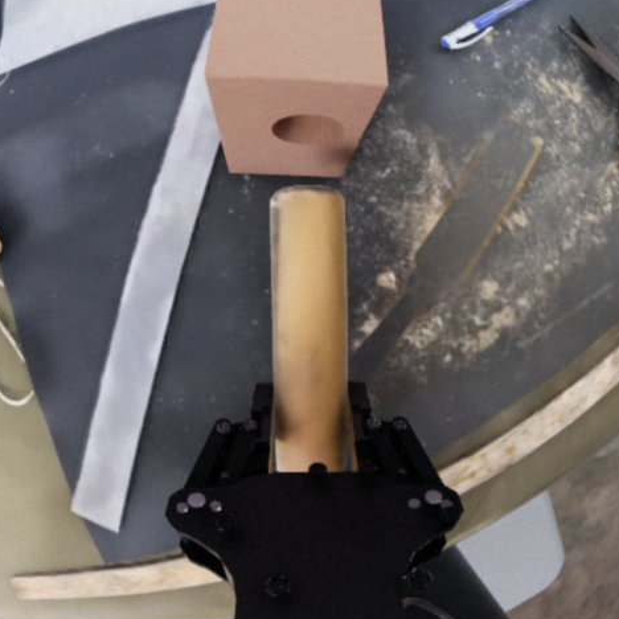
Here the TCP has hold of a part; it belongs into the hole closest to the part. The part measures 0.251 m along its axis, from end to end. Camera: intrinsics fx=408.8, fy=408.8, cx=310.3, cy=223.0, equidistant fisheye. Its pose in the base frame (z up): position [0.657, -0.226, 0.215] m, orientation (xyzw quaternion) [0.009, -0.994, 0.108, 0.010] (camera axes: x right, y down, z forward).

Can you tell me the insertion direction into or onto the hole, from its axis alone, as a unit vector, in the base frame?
[0.00, -1.00, 0.00]

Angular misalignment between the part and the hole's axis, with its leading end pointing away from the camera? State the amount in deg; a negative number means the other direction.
-4.4

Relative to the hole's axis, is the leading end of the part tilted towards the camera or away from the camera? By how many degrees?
towards, 4.4 deg

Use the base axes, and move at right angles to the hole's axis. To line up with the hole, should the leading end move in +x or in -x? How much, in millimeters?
+x, 0.1 mm

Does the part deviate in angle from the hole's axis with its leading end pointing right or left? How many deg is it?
left, 1.4 deg

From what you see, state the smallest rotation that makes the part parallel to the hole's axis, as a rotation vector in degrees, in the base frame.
[4, 0, -1]

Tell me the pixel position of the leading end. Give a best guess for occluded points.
(307, 191)

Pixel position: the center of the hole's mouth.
(308, 130)

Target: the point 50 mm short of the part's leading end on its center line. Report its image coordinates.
(308, 308)

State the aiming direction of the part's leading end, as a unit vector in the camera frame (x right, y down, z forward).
[-0.01, -0.99, 0.14]

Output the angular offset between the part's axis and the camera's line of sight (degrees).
77.5 deg

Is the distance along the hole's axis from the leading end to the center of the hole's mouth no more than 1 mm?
no

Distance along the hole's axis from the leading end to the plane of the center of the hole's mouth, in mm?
28.7 mm

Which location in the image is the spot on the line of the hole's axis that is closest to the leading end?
(306, 191)

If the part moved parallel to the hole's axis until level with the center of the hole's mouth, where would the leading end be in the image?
(308, 130)
